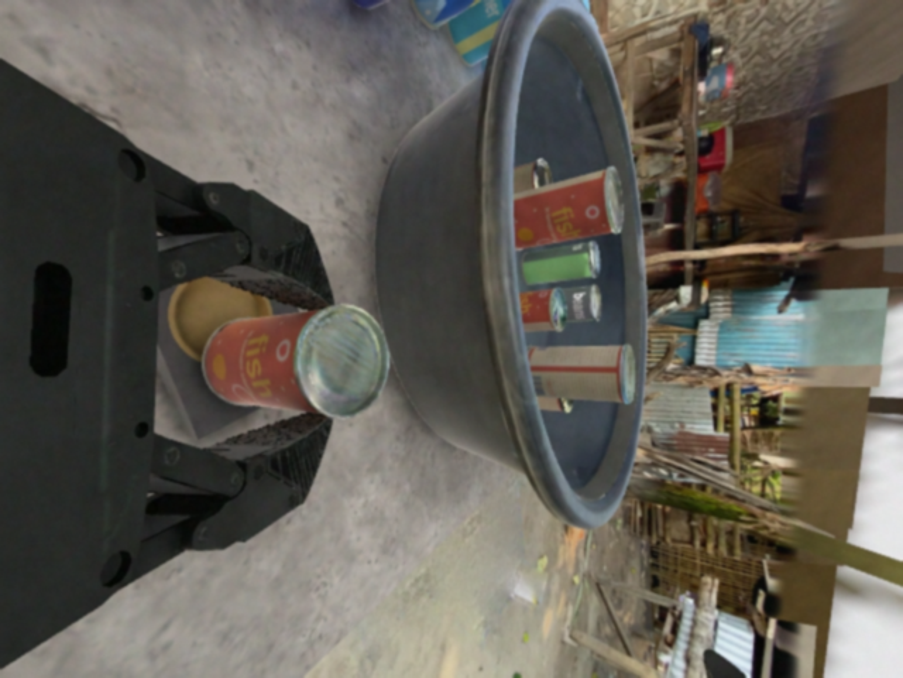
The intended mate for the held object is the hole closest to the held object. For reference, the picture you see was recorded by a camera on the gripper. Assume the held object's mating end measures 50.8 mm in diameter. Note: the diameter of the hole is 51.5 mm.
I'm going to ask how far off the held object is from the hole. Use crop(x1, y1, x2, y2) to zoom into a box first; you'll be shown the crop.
crop(120, 230, 420, 530)
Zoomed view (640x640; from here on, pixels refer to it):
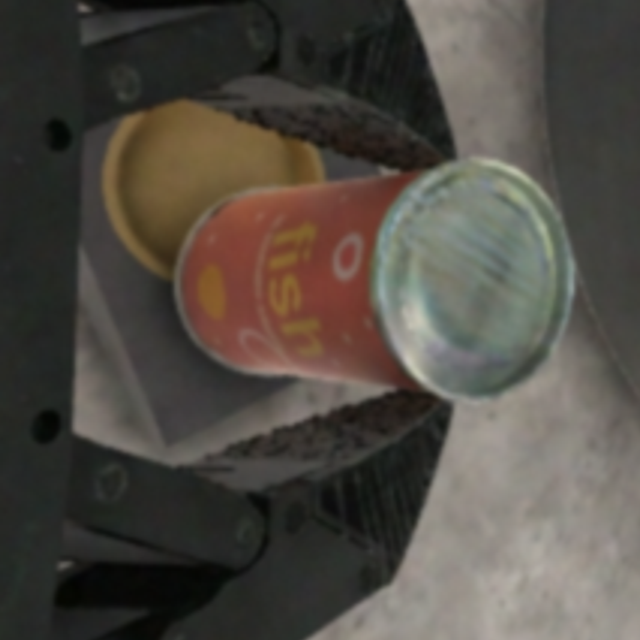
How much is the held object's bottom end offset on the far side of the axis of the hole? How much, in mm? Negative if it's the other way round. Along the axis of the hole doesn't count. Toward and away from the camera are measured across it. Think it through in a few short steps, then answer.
Leading end at (276, 280), hole at (226, 186)
Gap along the axis ≈ 8.3 mm
Pushed straight in, it lands at (261, 280)
Its miss has a component of 28.1 px further from the camera
Scale that way ≈ 3.75 px/mm
Offset = 28.1 / 3.75 = 7.5 mm
=> 7.5
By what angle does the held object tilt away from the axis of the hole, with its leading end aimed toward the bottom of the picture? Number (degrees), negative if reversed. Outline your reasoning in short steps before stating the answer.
Leading end at (276, 280)
50 mm back along its center line: (383, 279)
If it were straight, that would be at (385, 281)
The difference has a component of 1.7 px toward the top of the picture
At about 4.2 px/mm, that's 1.7 / 4.2 = 0.4 mm
Its back end leans asin(0.4 / 50) = 0° that way
=> 0
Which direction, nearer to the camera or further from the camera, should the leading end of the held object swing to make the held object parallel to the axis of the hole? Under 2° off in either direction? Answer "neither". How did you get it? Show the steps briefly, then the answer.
Leading end at (276, 280)
50 mm back along its center line: (383, 279)
If it were straight, that would be at (385, 281)
The difference has a component of 2.0 px nearer to the camera
At about 3.76 px/mm, that's 2.0 / 3.76 = 0.5 mm
Its back end leans asin(0.5 / 50) = 1° that way, so its leading end points further from the camera
=> neither
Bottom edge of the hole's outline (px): (233, 282)
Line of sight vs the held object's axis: 27°
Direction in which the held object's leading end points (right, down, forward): [-0.81, 0.04, 0.58]
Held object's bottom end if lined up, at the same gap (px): (241, 184)
